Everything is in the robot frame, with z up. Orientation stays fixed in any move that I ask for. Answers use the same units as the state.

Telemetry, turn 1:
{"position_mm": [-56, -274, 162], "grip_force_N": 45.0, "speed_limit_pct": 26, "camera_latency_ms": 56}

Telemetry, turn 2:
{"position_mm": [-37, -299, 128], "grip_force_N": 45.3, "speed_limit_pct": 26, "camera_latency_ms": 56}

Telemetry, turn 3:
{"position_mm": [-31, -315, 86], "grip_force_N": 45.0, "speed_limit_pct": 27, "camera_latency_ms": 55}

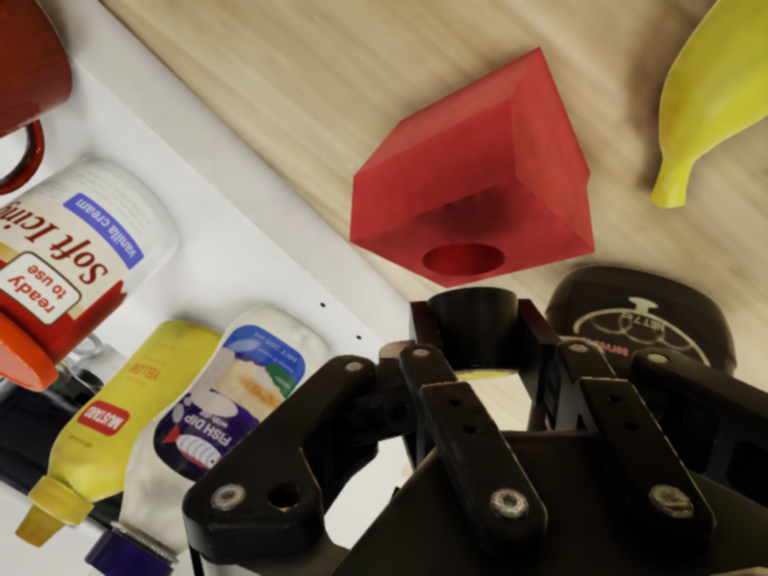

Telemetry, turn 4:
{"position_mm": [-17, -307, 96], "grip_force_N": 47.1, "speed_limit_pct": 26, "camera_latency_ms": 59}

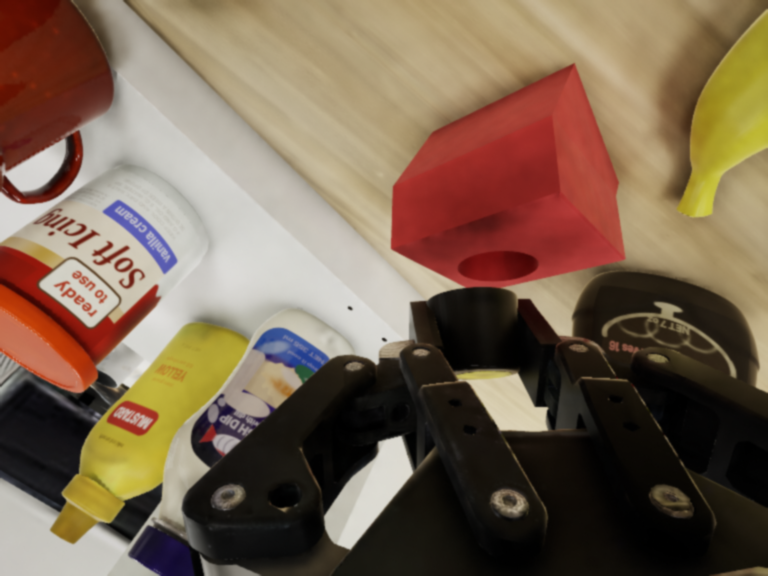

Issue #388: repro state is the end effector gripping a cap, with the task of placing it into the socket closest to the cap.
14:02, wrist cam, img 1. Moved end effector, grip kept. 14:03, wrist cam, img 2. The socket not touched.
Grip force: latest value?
47.1 N
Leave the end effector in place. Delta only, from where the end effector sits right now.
[0, 0, 0]
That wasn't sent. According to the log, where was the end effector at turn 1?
[-56, -274, 162]
